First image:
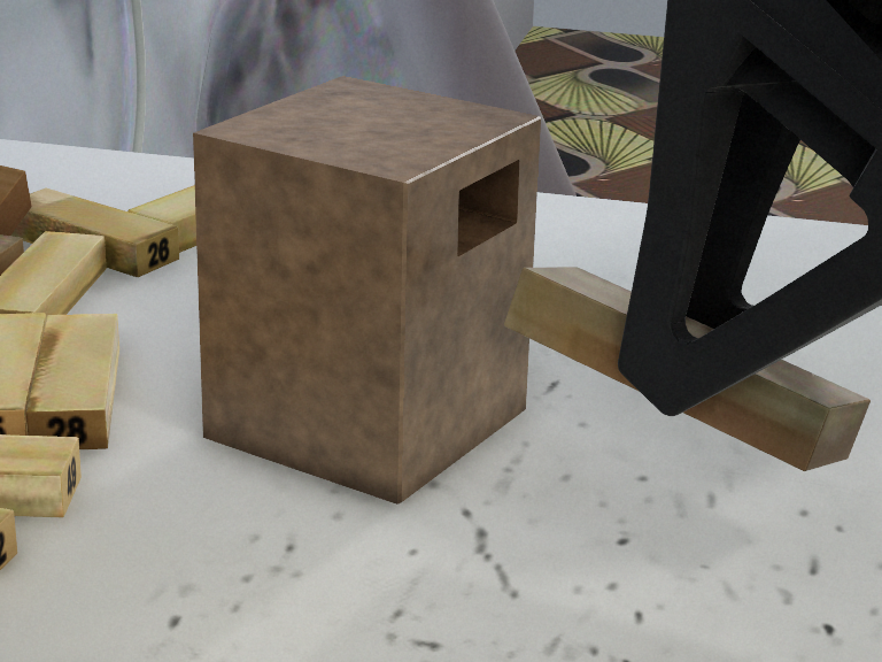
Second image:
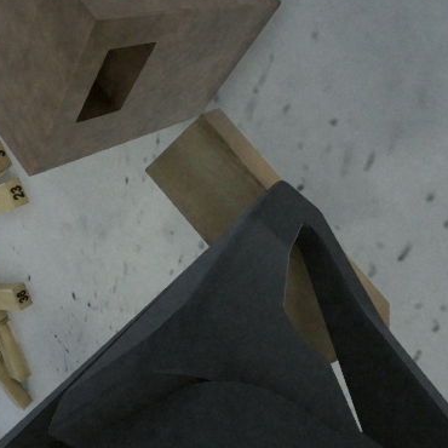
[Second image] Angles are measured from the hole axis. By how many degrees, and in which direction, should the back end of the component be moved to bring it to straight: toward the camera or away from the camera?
9.1°, toward the camera

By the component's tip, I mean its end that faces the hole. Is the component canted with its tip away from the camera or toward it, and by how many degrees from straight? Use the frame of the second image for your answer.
Tip toward the camera, 9.1°

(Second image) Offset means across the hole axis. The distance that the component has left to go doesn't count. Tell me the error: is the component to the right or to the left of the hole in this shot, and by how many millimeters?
To the right, 4.3 millimeters

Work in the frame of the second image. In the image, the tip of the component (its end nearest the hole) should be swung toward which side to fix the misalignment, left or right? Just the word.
right

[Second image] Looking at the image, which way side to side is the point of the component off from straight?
Left

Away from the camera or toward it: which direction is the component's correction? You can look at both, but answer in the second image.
Toward the camera.
